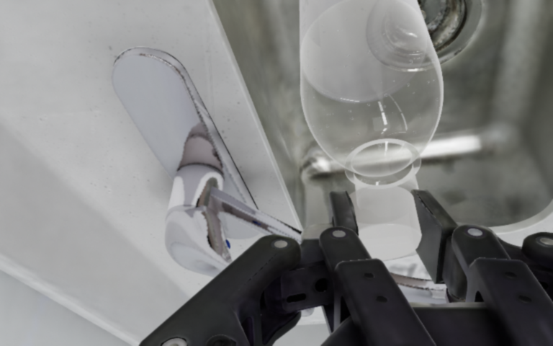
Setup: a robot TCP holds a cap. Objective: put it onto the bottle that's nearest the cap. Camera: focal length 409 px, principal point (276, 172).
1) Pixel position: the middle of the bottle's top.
(382, 167)
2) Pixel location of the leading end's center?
(377, 205)
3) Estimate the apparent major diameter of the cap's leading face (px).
73 px
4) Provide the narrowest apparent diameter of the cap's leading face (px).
39 px
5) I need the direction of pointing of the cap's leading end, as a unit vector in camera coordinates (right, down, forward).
[0.03, -0.79, 0.61]
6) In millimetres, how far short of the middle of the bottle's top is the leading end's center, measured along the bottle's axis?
19.8 mm
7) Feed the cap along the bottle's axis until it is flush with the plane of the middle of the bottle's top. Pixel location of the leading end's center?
(371, 168)
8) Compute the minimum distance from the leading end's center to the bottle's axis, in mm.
4.7 mm
